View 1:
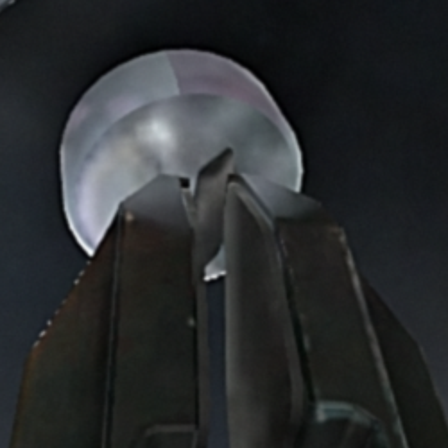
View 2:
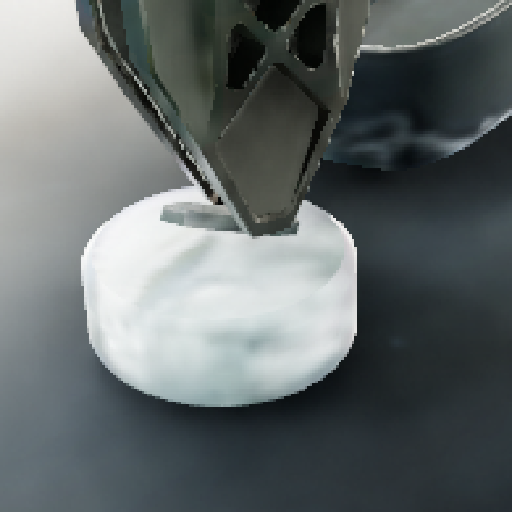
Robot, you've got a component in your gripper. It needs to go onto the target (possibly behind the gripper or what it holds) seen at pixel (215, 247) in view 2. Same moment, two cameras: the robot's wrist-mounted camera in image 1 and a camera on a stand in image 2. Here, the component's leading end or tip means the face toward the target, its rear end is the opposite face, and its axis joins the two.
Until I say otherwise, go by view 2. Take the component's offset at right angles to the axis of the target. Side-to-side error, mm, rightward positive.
1.7 mm
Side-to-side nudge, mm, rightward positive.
-1.7 mm
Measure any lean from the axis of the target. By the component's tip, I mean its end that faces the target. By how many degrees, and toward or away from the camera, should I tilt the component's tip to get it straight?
16 degrees, away from the camera.
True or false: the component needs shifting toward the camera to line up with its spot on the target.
False
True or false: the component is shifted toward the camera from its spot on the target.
True
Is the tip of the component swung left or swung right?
It's swung left.
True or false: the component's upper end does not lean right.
false
